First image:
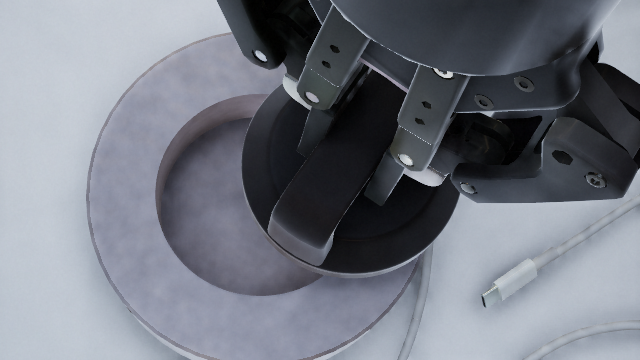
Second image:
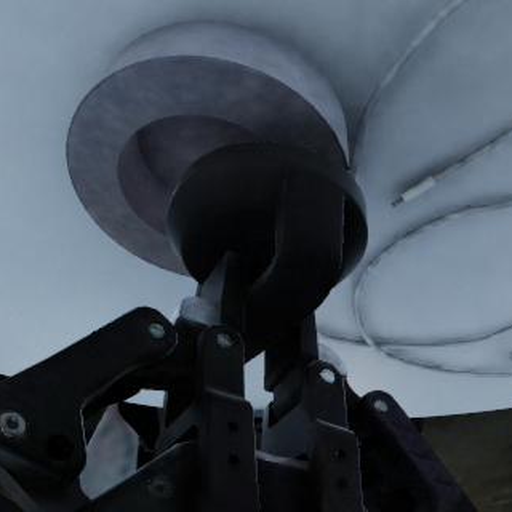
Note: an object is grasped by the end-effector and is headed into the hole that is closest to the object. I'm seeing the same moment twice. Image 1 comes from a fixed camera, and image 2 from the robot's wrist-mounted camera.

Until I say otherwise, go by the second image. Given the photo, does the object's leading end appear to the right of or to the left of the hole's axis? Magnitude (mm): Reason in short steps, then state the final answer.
Leading end at [268, 216], hole at [202, 188]
Gap along the axis ≈ 21.2 mm
Pushed straight in, it lands at [272, 183]
Its miss has a component of 68.3 px to the right
Scale that way ≈ 2.32 px/mm
Offset = 68.3 / 2.32 = 29.4 mm
Answer: 29.4 mm right
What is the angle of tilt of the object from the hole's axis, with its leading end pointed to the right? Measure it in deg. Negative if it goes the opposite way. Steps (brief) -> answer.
Leading end at [268, 216]
50 mm back along its center line: [255, 319]
If it were straight, that would be at [256, 318]
The difference has a component of 0.9 px to the left
At about 3.07 px/mm, that's 0.9 / 3.07 = 0.3 mm
Its tail end leans asin(0.3 / 50) = 0° that way
Answer: 0
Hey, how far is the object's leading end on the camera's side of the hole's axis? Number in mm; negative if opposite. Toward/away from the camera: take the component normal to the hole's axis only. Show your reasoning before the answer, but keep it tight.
The second image: leading end at [268, 216], hole at [202, 188]
The first image: leading end at [350, 172], hole at [261, 192]
Let g be the gap along the axis, d the offset away from the second image's camera, and s the offset to the right in the second image
s ≈ 29.4 mm
In the second image it looks 4.0 mm out along the axis: 0.67 g + 0.74 d - 0.07 s = 4.0
In the first image it looks 9.7 mm out along the axis: 0.22 g - 0.96 d - 0.19 s = 9.7
Solving: g = 21.2 mm, d = -11.1 mm
Answer: 11.1
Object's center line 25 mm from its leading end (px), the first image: [356, 155]
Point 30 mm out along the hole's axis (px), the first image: [262, 173]
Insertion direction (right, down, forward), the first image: [-0.07, 0.23, 0.97]
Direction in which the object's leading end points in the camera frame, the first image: [-0.06, 0.22, 0.97]
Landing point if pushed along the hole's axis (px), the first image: [345, 185]
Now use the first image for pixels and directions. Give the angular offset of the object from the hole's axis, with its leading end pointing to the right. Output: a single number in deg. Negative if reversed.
1
